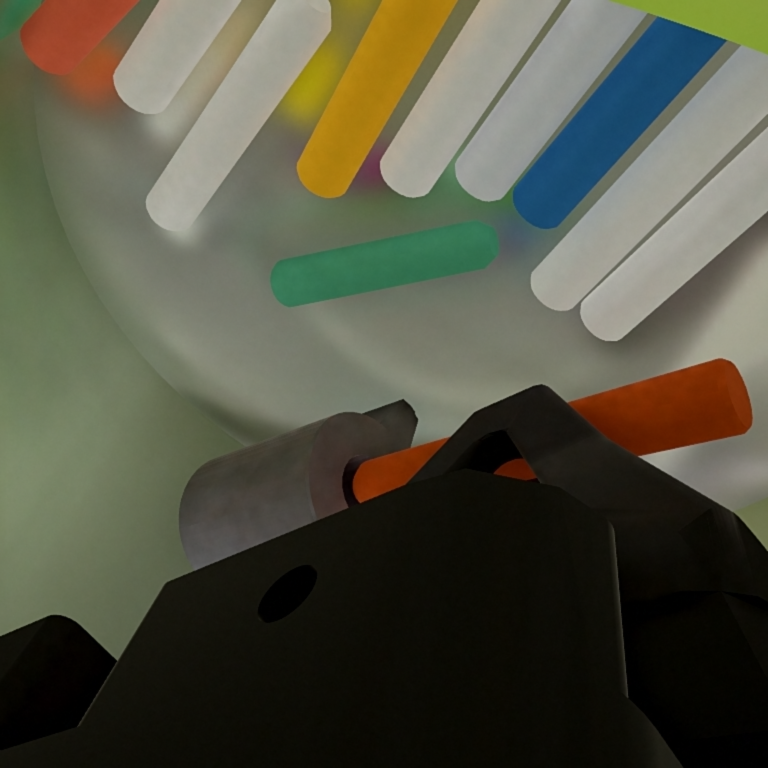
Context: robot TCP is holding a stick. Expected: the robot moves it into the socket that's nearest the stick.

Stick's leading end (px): (364, 488)
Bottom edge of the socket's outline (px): (376, 524)
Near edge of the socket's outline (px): (343, 495)
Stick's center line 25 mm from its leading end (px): (466, 462)
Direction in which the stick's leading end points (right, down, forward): [-0.74, 0.27, 0.61]
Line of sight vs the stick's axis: 48 degrees
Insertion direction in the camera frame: [-0.75, 0.28, 0.60]
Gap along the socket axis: 1.3 mm
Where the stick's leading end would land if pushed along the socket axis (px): (359, 489)

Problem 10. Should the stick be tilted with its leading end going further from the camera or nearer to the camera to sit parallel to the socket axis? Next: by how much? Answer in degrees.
1 degree nearer

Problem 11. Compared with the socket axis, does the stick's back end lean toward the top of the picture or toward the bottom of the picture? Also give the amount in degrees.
1 degree down

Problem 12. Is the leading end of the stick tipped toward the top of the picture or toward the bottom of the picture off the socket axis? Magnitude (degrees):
1 degree up

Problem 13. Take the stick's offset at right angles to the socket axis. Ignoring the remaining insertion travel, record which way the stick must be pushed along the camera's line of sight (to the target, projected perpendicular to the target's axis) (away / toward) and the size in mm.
Away, 2.2 mm
